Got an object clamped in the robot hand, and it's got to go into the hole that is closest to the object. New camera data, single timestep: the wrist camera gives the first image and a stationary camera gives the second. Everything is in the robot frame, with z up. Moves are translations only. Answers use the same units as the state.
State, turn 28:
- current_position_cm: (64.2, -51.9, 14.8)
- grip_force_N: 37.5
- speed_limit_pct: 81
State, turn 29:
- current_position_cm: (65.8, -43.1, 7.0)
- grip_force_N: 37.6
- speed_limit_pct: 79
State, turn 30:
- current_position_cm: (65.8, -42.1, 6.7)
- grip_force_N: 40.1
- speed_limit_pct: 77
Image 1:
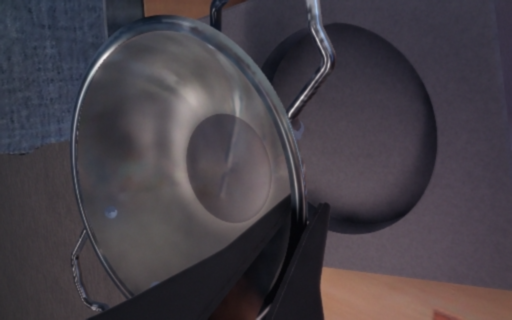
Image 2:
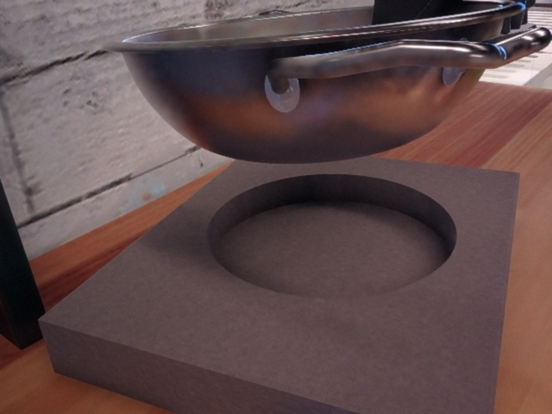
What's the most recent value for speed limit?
77%
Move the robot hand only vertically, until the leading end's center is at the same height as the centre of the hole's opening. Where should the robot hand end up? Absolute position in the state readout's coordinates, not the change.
(65.8, -42.1, 3.0)
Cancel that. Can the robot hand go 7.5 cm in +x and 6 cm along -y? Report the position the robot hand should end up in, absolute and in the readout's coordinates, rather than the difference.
(73.3, -48.1, 6.7)
